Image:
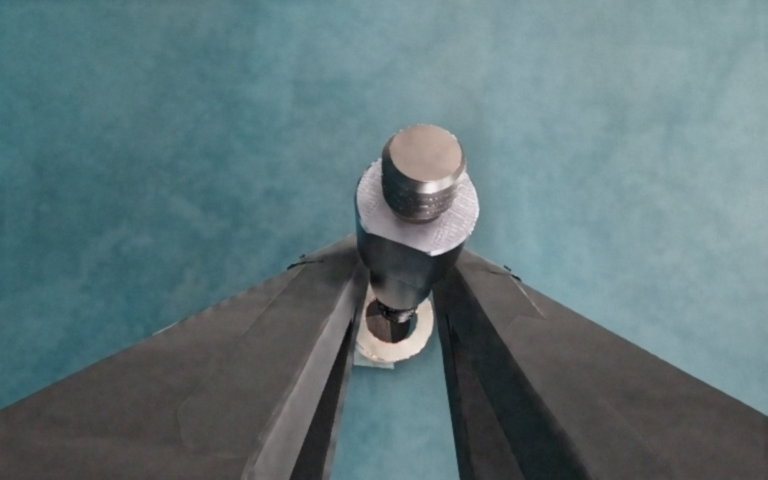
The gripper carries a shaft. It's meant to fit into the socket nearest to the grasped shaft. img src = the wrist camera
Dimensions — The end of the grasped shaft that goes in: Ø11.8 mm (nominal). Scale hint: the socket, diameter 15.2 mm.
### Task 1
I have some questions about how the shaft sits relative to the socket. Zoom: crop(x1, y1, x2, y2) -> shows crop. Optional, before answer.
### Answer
crop(330, 230, 480, 380)
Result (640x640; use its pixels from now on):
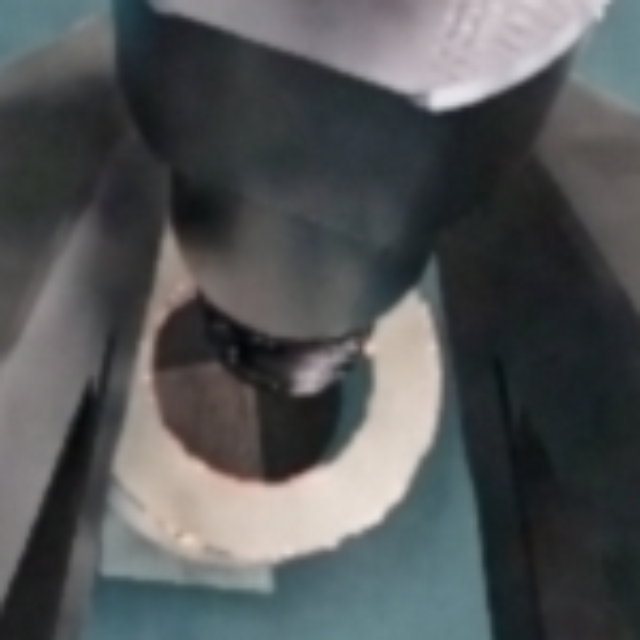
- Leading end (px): [286, 314]
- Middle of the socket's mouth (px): [262, 369]
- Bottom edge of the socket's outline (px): [263, 484]
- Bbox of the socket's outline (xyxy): [151, 258, 372, 484]
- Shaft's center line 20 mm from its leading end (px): [308, 205]
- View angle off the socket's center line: 12.9°
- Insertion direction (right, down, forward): [-0.15, 0.33, 0.93]
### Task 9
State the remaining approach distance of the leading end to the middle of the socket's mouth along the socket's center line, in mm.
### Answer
Can't tell exactly when looking along the axis: probably 0 to 12 mm. A look from the side would help.
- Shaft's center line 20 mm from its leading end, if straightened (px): [351, 247]
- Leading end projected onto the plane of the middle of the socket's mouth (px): [268, 333]
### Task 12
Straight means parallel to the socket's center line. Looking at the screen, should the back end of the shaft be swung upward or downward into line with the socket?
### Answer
downward
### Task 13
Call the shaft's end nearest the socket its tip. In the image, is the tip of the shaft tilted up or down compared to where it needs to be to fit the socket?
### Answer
down
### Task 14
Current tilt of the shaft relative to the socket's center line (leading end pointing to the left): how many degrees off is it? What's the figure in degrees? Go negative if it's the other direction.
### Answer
-6.7
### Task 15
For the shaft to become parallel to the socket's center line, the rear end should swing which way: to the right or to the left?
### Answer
Right
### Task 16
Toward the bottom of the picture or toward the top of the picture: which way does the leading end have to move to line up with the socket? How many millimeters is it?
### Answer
2.5 mm down
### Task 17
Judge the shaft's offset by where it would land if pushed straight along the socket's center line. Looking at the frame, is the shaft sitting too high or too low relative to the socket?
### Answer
Too high
